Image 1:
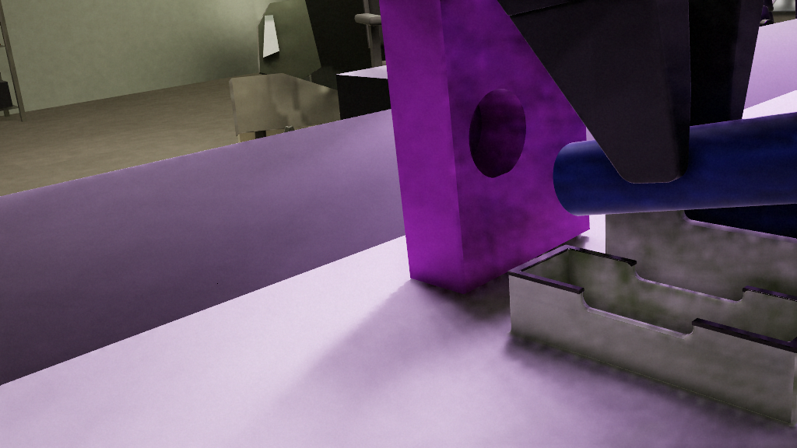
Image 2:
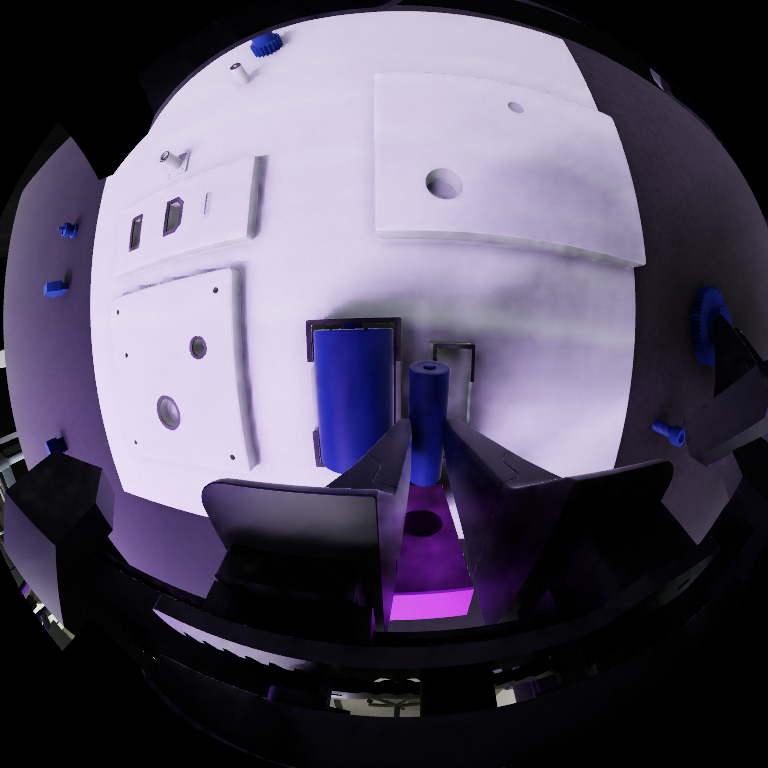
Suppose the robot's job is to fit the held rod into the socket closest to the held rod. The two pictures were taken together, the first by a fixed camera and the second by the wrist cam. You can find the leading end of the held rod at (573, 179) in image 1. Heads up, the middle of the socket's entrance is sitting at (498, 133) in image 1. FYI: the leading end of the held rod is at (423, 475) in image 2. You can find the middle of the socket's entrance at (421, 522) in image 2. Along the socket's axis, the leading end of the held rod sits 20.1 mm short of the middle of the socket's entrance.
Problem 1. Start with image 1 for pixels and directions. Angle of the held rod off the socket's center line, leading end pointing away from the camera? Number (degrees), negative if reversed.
4.0
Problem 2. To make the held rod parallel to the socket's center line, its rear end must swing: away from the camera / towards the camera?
Away
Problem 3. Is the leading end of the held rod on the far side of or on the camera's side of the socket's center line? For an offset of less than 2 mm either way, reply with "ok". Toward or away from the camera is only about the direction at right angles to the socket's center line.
ok
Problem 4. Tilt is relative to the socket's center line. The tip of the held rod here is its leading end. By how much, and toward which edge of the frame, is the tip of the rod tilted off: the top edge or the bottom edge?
11.6° toward the bottom edge
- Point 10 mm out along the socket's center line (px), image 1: (535, 138)
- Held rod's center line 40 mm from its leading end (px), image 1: (767, 160)
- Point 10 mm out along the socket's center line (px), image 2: (422, 504)
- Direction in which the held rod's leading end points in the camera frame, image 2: [0.02, 0.91, 0.40]
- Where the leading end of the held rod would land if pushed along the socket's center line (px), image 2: (422, 512)
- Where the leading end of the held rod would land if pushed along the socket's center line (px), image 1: (497, 167)
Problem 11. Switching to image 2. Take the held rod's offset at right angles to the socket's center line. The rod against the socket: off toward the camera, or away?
away
